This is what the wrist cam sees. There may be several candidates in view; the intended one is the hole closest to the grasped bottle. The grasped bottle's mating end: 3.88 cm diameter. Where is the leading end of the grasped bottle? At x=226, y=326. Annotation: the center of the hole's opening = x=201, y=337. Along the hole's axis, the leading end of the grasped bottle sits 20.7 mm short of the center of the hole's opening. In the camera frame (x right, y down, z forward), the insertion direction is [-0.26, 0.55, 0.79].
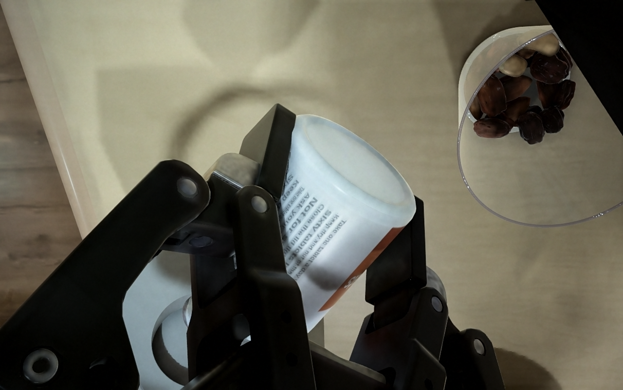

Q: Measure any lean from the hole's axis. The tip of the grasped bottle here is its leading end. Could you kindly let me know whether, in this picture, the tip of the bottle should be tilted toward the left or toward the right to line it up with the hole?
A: The tip should be tilted toward the right.
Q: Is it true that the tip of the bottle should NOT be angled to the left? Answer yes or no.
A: yes
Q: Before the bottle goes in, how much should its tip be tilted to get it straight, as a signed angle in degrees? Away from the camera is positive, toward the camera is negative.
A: +26°
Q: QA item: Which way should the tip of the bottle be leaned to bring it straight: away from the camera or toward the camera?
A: The tip should be leaned 26° away from the camera.
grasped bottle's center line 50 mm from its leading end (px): x=295, y=238
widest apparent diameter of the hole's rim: 99 px
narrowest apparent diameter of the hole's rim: 94 px
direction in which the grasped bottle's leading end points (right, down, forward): [-0.56, 0.72, 0.41]
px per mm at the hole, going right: 2.4
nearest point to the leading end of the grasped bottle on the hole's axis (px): x=206, y=320
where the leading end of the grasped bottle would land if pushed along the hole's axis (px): x=220, y=343
